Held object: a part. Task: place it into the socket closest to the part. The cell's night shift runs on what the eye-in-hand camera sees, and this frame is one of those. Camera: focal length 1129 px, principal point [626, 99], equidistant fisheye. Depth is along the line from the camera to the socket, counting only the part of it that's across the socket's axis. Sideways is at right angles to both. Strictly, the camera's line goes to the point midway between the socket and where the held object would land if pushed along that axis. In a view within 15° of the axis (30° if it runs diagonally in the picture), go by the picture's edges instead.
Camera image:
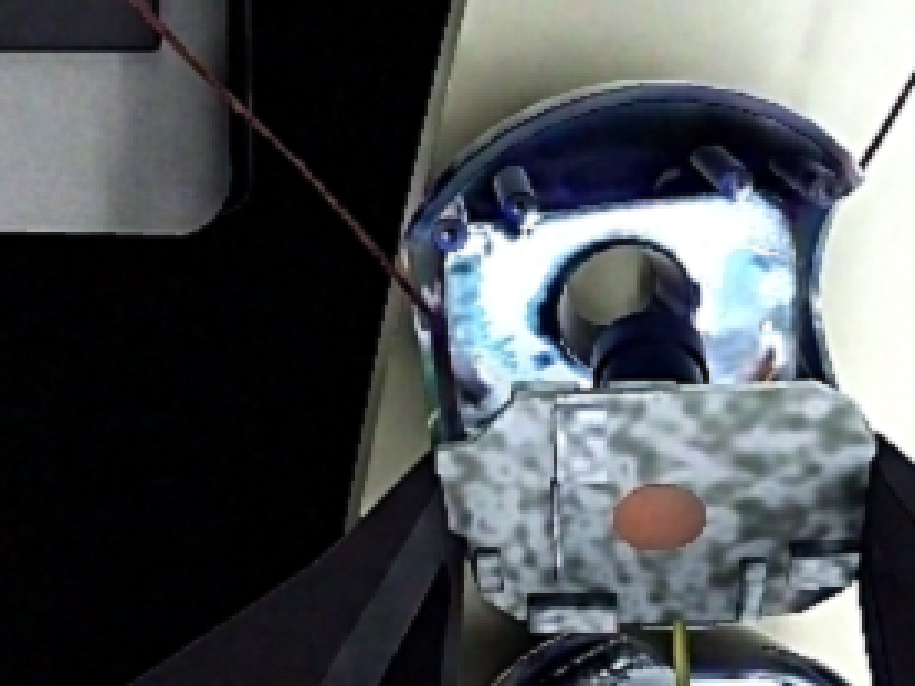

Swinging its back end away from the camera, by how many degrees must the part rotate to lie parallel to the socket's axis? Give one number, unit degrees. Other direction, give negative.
-6
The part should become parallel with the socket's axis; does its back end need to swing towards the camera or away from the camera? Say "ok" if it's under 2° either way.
Towards
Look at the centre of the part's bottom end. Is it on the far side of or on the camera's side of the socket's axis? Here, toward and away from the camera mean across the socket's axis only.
Camera's side
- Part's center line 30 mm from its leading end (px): [658, 499]
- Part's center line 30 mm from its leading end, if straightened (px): [705, 457]
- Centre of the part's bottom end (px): [649, 355]
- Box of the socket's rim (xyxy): [557, 245, 696, 376]
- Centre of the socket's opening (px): [627, 312]
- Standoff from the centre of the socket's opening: 28 mm
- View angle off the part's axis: 36°
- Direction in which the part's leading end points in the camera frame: [-0.02, -0.39, 0.92]
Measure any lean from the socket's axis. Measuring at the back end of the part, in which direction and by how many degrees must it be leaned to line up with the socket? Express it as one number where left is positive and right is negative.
-14°
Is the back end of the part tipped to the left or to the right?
left
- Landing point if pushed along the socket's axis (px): [612, 286]
